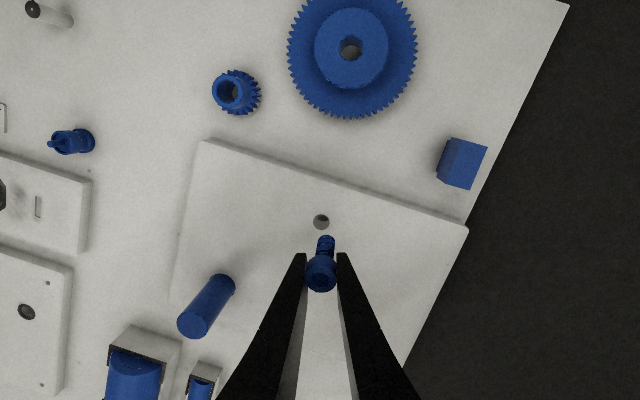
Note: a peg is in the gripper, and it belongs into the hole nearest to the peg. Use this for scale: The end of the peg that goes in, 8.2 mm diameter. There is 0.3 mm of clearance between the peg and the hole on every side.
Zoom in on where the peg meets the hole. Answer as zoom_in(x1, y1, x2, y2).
zoom_in(280, 200, 380, 300)
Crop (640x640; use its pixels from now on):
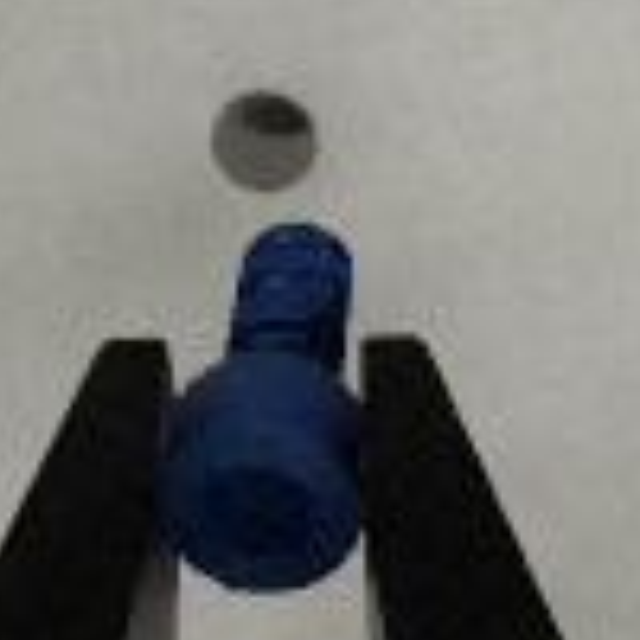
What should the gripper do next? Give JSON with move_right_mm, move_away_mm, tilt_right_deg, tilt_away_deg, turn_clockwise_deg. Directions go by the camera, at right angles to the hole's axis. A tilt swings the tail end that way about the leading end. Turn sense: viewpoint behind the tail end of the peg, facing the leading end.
{"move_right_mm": -4.7, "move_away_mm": 0.1, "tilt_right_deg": -1, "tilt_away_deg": -7, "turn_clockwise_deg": 0}
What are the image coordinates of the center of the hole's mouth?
[264, 142]
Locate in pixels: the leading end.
[297, 265]
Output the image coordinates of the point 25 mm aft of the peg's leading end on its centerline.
[265, 472]
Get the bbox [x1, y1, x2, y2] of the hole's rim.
[212, 92, 316, 191]
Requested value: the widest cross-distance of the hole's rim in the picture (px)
105 px
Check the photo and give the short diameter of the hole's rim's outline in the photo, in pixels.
98 px
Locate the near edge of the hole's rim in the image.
[275, 94]
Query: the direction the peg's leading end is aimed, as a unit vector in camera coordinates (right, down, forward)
[0.10, -0.39, 0.92]
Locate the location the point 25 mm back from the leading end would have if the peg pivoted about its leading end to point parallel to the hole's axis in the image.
[267, 426]
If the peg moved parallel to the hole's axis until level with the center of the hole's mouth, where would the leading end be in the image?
[318, 153]
